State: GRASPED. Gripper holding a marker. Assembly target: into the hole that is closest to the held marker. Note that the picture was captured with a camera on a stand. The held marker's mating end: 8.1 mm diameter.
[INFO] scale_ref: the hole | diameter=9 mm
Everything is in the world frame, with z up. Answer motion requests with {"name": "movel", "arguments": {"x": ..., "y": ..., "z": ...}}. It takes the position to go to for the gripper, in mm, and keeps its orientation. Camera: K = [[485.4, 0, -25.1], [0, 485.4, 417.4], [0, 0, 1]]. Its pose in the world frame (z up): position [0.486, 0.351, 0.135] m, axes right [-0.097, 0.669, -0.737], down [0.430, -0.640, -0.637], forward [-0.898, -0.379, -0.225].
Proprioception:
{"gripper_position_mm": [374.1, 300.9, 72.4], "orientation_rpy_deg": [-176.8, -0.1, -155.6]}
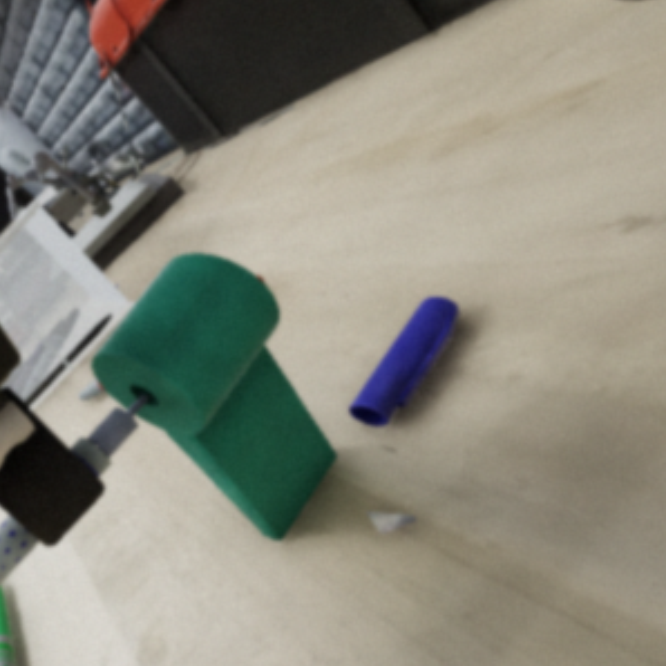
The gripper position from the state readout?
[374.1, 300.9, 72.4]
